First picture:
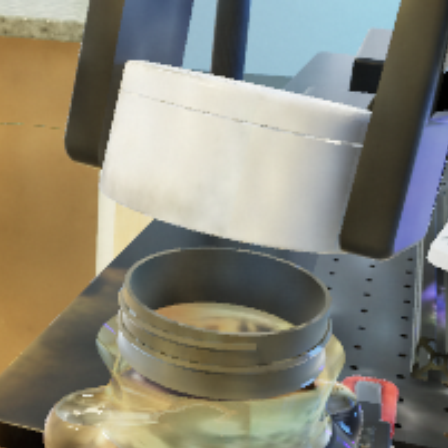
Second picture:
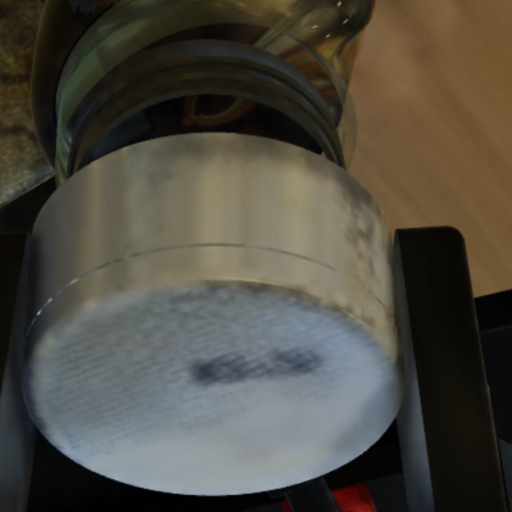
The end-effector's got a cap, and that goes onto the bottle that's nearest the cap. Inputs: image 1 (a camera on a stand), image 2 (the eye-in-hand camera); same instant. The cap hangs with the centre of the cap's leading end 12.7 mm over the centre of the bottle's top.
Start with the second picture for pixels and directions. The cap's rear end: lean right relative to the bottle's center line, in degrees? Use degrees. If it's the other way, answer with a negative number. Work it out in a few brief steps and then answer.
Leading end at (210, 258)
10 mm back along its center line: (211, 329)
If it were straight, that would be at (213, 315)
The difference has a component of 2.7 px left
At about 9.31 px/mm, that's 2.7 / 9.31 = 0.3 mm
Its rear end leans asin(0.3 / 10) = 2° that way, so its leading end points right
So: -2
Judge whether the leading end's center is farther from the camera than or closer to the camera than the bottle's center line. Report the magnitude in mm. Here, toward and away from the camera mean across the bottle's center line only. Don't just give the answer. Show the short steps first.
The second picture: leading end at (210, 258), bottle at (207, 204)
The first picture: leading end at (231, 214), bottle at (227, 286)
Let g be the gap along the axis, d the offset away from the second picture's camera, and s the offset to the right in the second picture
s ≈ 0.0 mm
In the second picture it looks 6.1 mm out along the axis: 0.58 g + 0.81 d = 6.1
In the first picture it looks 10.9 mm out along the axis: 0.91 g + 0.37 d + 0.17 s = 10.9
Solving: g = 12.6 mm, d = -1.5 mm
So: Closer, 1.5 mm
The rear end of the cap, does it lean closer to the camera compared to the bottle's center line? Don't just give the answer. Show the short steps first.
Leading end at (210, 258)
10 mm back along its center line: (211, 329)
If it were straight, that would be at (213, 315)
The difference has a component of 15.4 px farther from the camera
At about 7.14 px/mm, that's 15.4 / 7.14 = 2.2 mm
Its rear end leans asin(2.2 / 10) = 13° that way, so its leading end points closer to the camera
So: No
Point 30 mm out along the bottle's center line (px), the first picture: (248, 98)
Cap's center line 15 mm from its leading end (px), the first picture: (254, 115)
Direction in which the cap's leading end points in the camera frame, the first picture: [-0.21, 0.94, 0.28]
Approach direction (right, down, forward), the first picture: [-0.08, 0.89, 0.45]
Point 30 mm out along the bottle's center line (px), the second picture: (217, 374)
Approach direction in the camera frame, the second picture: [0.00, -0.53, 0.85]
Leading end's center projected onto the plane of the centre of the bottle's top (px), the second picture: (206, 193)
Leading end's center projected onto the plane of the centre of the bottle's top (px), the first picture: (223, 289)
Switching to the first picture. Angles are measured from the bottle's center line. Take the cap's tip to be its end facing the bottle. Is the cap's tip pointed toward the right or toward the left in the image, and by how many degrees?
Toward the left, 7°
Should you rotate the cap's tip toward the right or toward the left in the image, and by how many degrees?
Toward the right, 7°
